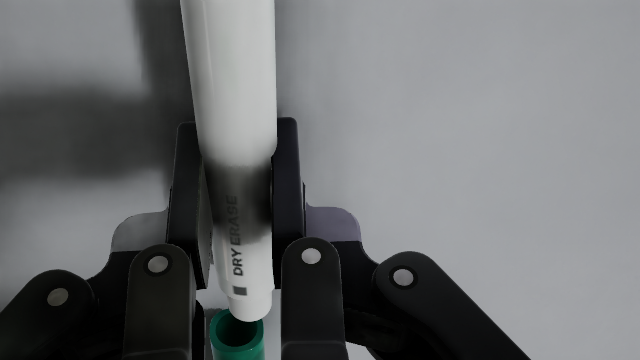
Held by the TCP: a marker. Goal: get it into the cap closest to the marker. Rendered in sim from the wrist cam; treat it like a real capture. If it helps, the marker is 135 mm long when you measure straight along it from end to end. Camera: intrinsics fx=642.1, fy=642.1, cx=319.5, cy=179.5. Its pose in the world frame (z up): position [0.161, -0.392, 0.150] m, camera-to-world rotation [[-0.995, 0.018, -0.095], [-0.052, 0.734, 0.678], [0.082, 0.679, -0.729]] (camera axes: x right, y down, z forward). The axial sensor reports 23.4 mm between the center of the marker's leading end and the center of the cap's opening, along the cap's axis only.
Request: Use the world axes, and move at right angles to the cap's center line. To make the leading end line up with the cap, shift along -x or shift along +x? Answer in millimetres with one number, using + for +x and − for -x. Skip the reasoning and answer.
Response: 6

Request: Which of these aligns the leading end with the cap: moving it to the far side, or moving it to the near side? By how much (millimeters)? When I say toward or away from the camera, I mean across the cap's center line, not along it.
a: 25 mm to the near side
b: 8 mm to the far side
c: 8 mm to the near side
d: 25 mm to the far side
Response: b

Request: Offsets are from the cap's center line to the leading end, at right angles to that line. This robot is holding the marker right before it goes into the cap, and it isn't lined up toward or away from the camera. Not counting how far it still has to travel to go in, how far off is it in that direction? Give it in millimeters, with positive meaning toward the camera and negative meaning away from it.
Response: +8 mm

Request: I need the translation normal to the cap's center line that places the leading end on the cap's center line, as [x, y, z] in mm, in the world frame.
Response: [5.7, 0.1, -7.7]

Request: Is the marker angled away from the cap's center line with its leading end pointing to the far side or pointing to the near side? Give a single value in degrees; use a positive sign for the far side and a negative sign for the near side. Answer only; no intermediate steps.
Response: -0.1

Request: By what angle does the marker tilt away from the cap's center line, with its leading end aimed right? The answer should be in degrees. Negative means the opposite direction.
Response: 0.0

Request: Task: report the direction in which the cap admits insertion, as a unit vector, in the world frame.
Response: [-0.02, 1.00, 0.00]

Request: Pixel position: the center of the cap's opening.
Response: [236, 328]

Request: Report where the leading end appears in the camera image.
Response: [250, 305]

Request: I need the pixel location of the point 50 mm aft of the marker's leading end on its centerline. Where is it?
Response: [241, 186]

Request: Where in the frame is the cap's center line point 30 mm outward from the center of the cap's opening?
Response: [230, 272]

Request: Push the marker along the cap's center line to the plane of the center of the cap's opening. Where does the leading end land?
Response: [253, 347]

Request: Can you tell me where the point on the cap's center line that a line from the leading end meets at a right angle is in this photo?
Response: [232, 286]
